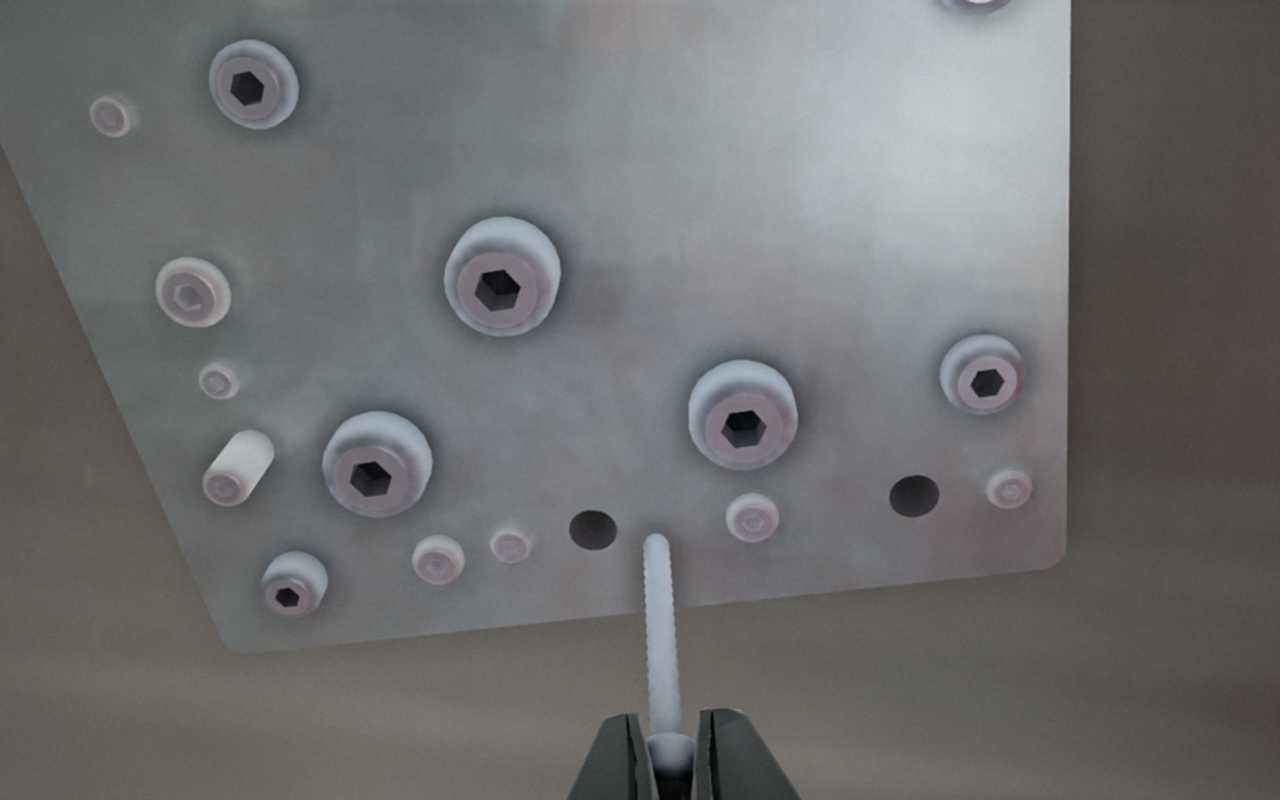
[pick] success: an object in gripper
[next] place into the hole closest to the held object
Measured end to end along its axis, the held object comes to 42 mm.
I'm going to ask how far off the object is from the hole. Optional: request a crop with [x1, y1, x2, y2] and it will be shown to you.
[500, 470, 780, 750]
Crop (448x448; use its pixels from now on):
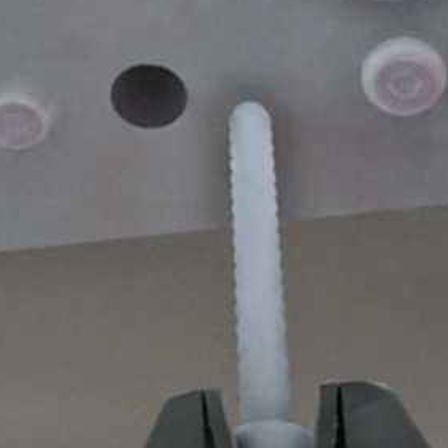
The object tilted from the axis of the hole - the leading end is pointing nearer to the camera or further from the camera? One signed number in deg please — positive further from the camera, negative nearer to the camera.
1
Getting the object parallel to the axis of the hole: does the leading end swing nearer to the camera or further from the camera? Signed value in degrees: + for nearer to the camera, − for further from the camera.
1
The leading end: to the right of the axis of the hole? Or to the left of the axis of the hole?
Right
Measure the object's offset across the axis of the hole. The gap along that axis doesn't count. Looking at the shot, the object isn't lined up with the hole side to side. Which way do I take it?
Left
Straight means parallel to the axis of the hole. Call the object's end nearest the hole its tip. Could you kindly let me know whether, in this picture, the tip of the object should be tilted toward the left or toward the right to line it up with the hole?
The tip should be tilted toward the right.
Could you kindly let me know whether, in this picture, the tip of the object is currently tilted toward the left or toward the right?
The tip is tilted toward the left.
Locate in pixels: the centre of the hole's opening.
(148, 96)
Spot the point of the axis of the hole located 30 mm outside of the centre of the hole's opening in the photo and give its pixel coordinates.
(113, 360)
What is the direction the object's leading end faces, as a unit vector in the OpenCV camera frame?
[-0.02, -0.44, 0.90]
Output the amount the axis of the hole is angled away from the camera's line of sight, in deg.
34
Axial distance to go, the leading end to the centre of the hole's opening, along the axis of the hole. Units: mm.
2.0 mm
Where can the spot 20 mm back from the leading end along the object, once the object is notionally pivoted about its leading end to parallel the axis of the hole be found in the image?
(242, 284)
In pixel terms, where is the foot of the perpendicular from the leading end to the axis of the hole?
(146, 110)
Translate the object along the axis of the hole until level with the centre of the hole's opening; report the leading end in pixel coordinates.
(250, 101)
